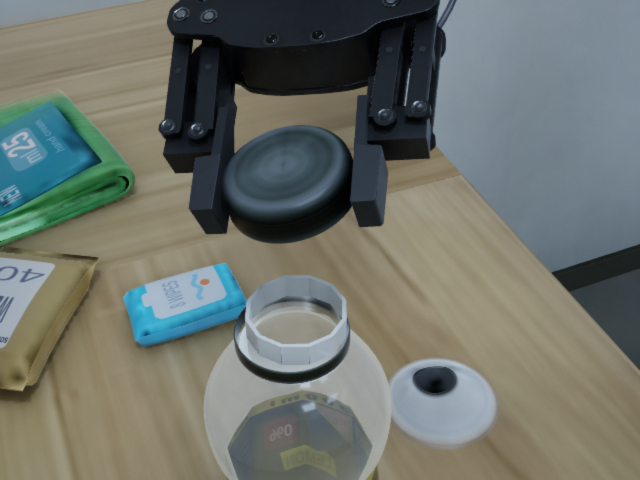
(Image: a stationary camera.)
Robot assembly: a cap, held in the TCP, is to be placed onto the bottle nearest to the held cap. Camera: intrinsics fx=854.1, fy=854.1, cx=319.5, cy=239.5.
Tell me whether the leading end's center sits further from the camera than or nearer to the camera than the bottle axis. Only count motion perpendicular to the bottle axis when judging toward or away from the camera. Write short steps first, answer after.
Leading end at (293, 195), bottle at (295, 309)
Gap along the axis ≈ 47.4 mm
Pushed straight on, it lands at (298, 304)
Its miss has a component of 5.5 px further from the camera
Scale that way ≈ 2.05 px/mm
Offset = 5.5 / 2.05 = 2.7 mm
So: Further
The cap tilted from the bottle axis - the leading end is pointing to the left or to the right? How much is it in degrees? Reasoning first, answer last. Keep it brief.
Leading end at (293, 195)
10 mm back along its center line: (285, 171)
If it were straight, that would be at (292, 168)
The difference has a component of 7.3 px to the left
At about 3.31 px/mm, that's 7.3 / 3.31 = 2.2 mm
Its top leans asin(2.2 / 10) = 13° that way, so its leading end points to the right
So: Right, 13°
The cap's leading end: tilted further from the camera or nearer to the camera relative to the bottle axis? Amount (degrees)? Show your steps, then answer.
Leading end at (293, 195)
10 mm back along its center line: (285, 171)
If it were straight, that would be at (292, 168)
The difference has a component of 1.8 px nearer to the camera
At about 1.94 px/mm, that's 1.8 / 1.94 = 0.9 mm
Its top leans asin(0.9 / 10) = 5° that way, so its leading end points further from the camera
So: Further, 5°
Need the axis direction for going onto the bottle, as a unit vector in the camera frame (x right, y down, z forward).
[0.01, 0.76, 0.65]
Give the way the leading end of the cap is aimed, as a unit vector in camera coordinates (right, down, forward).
[0.23, 0.67, 0.71]
